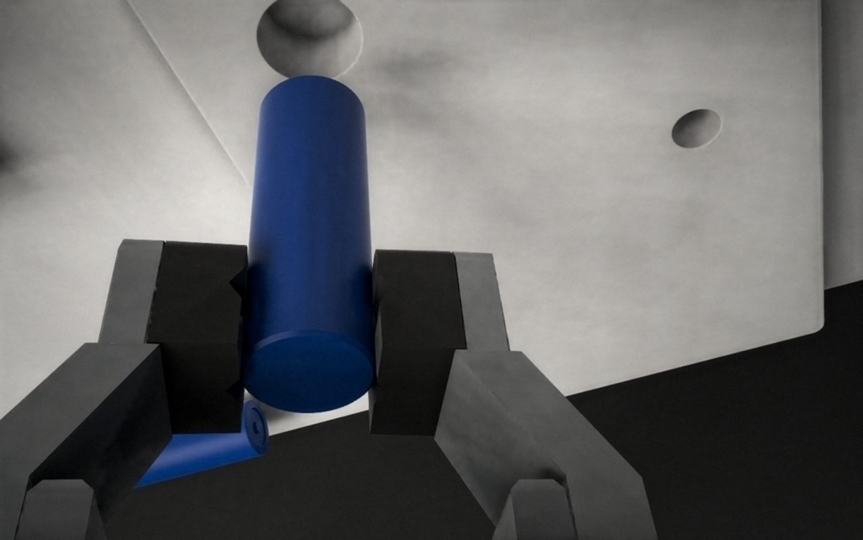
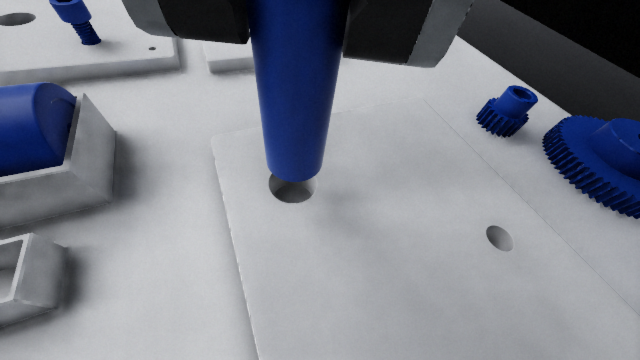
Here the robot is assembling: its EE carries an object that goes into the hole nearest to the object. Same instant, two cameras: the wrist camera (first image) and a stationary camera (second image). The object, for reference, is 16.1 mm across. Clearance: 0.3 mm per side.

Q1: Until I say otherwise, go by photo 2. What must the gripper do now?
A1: Move the object 3.3 mm away from the viewer. Then push it straight in.
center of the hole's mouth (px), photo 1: (310, 39)
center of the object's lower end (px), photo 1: (312, 117)
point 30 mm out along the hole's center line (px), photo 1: (309, 159)
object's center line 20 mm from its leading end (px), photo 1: (311, 206)
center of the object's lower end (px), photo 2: (294, 160)
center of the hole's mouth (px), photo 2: (293, 182)
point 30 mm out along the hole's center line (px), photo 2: (295, 114)
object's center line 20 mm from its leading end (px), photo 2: (296, 102)
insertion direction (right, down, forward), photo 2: [-0.11, 0.58, 0.81]
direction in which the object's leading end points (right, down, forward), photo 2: [-0.10, 0.58, 0.81]
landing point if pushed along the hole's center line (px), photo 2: (293, 190)
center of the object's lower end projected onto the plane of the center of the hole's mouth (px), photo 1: (312, 56)
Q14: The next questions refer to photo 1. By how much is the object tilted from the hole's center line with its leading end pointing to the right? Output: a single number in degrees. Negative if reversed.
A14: +0.5
